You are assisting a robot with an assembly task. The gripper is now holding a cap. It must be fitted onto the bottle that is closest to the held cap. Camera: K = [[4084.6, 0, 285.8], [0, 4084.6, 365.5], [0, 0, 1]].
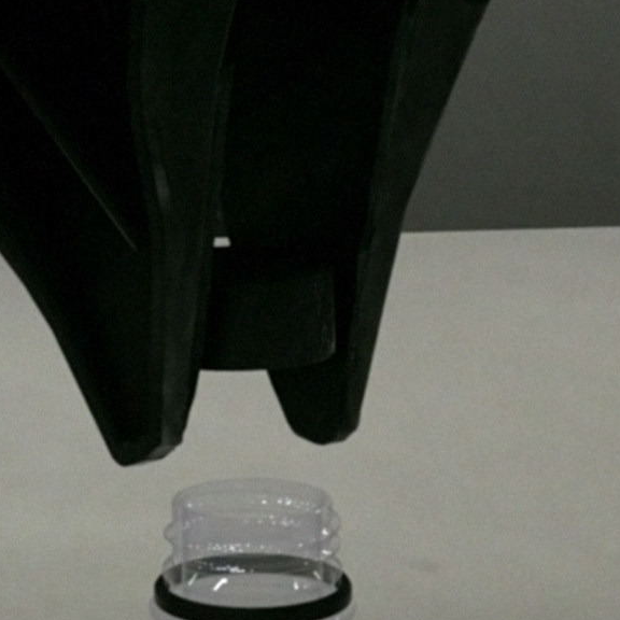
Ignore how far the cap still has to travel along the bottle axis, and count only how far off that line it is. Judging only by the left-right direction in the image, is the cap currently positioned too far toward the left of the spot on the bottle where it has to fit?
Yes
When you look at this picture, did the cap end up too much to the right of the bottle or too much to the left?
left
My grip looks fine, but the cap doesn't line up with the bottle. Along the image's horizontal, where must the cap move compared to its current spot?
To the right of it.
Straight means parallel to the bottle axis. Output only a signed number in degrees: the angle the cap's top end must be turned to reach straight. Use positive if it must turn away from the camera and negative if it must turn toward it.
-2
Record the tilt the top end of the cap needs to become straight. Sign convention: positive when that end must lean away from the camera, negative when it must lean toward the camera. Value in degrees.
-2°
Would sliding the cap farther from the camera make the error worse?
Yes
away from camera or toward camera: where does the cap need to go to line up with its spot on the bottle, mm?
toward camera, 3.3 mm
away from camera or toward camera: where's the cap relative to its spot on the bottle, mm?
away from camera, 3.3 mm
